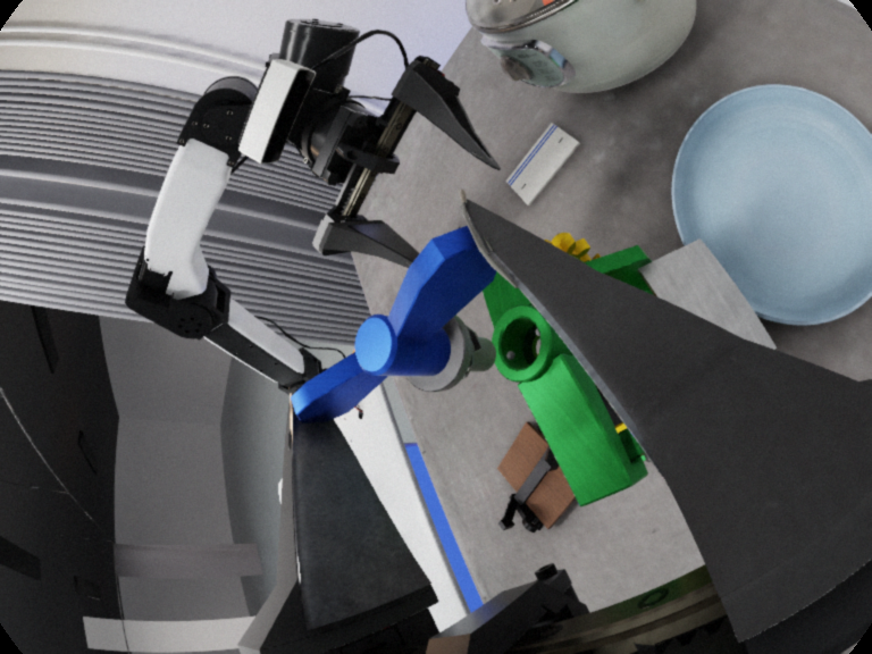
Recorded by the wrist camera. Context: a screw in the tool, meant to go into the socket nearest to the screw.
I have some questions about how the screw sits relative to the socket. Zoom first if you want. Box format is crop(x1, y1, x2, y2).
crop(350, 270, 590, 510)
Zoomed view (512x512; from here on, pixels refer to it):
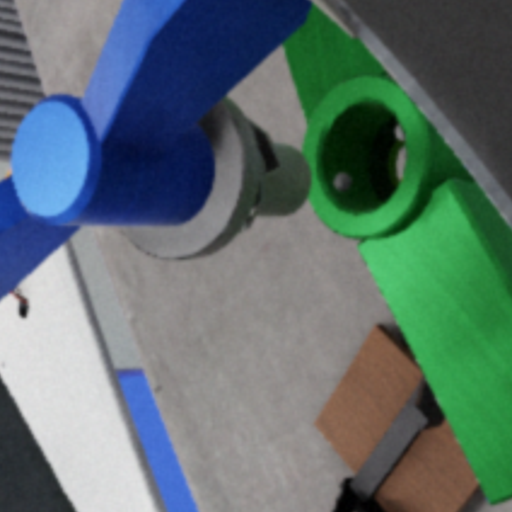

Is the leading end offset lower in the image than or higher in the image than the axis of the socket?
Lower

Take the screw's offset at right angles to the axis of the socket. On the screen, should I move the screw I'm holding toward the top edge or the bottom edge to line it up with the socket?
top

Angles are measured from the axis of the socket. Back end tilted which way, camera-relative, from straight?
Toward the camera.

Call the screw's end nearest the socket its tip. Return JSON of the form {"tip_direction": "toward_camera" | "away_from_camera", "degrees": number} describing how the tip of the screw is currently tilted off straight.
{"tip_direction": "away_from_camera", "degrees": 14}

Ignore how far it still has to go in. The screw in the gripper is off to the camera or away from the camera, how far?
Away from the camera, 2 mm.

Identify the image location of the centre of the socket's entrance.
(359, 155)

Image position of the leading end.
(284, 180)

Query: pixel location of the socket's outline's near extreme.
(404, 160)

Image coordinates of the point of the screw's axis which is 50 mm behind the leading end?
(63, 160)

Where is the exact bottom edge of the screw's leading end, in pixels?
(279, 216)

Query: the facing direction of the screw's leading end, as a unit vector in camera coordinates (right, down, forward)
[0.61, 0.11, 0.78]

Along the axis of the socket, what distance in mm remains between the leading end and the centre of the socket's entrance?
17 mm

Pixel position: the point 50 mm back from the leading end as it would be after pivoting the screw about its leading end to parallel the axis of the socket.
(6, 152)

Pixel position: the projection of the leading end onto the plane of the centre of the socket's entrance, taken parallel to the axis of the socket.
(349, 186)

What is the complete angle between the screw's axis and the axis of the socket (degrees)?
14 degrees
